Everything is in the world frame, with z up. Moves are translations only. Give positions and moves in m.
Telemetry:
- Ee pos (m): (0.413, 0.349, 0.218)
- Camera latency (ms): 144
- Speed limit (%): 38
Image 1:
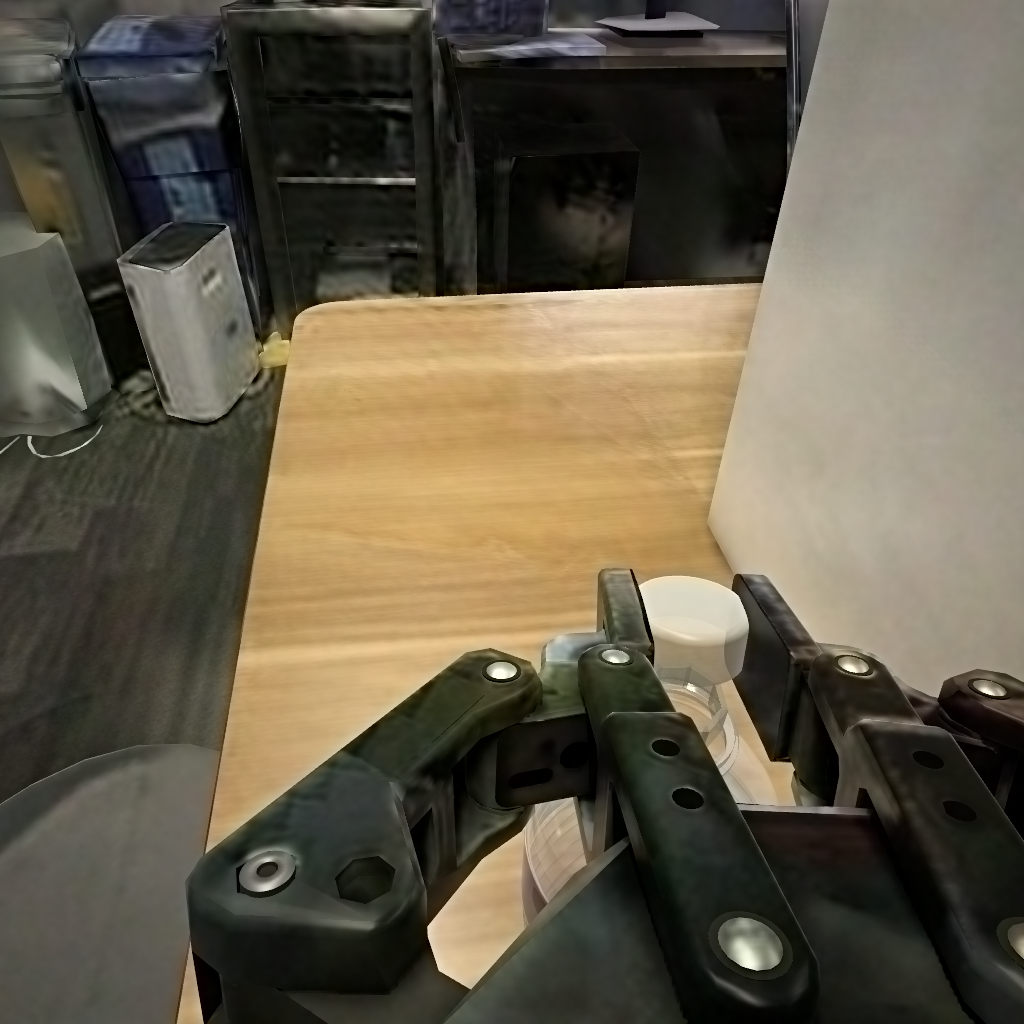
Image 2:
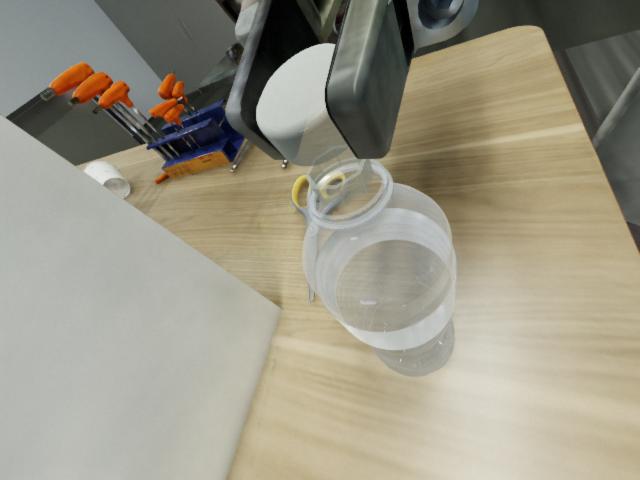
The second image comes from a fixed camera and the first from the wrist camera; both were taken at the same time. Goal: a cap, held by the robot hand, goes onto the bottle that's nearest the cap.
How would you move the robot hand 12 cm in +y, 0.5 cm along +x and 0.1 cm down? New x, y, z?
(0.418, 0.469, 0.217)
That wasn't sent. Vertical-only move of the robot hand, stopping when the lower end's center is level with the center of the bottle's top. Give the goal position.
(0.413, 0.349, 0.203)
